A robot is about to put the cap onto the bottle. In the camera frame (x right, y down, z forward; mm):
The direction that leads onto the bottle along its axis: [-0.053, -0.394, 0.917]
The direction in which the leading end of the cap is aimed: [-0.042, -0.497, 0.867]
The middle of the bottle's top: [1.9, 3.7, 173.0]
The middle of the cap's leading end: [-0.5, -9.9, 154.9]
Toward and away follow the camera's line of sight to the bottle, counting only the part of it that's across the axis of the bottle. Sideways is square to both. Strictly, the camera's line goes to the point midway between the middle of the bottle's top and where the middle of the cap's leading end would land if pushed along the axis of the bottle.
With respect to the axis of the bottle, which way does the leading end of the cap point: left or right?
right

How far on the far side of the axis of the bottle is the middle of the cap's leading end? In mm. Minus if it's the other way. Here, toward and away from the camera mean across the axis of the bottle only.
-19.8

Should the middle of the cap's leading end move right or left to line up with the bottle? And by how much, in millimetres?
right, 0.2 mm

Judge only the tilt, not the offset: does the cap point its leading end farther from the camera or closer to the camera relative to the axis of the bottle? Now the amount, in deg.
closer, 6°
